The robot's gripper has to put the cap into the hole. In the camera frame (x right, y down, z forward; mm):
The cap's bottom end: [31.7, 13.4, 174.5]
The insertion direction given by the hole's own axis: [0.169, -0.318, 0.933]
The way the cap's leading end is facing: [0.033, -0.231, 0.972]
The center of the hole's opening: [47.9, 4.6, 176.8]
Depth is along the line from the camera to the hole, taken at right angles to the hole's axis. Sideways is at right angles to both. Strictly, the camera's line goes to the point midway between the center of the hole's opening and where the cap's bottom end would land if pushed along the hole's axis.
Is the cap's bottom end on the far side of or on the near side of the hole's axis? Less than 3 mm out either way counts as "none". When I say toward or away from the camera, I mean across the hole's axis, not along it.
Far side

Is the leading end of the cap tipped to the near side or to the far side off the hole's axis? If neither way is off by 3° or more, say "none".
Far side

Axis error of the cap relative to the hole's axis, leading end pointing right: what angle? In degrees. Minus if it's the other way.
-9

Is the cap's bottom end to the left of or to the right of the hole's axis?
Left
